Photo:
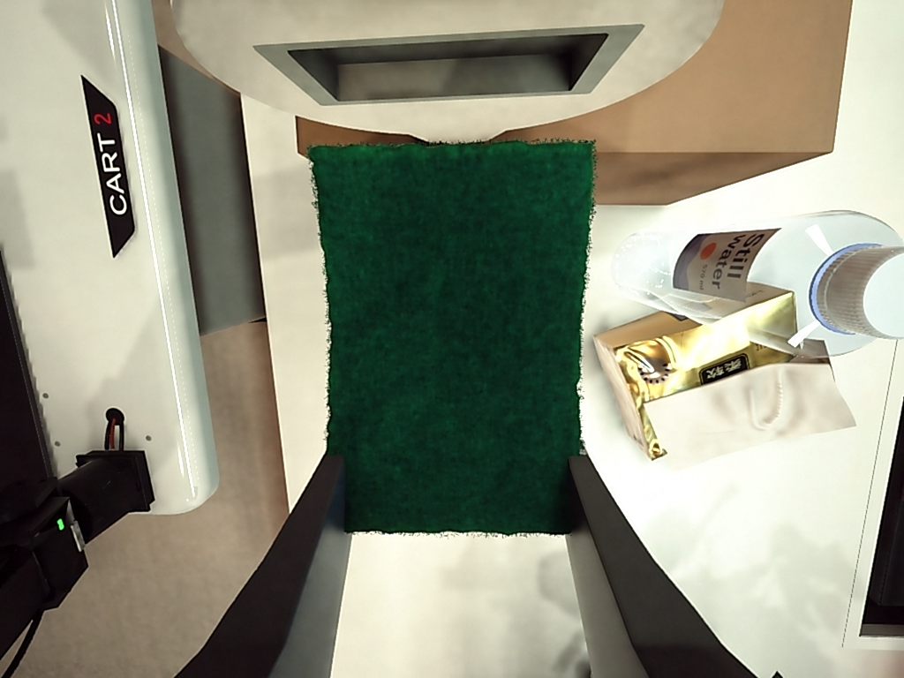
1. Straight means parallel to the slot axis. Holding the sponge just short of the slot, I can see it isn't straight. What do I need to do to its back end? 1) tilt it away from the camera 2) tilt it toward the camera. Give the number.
1

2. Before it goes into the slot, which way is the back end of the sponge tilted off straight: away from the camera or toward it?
The back end is tilted 3° toward the camera.

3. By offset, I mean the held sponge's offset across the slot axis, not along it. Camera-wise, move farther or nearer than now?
Farther

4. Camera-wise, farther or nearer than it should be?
Nearer

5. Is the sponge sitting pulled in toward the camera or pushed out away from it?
Pulled in toward the camera, 5.4 mm.
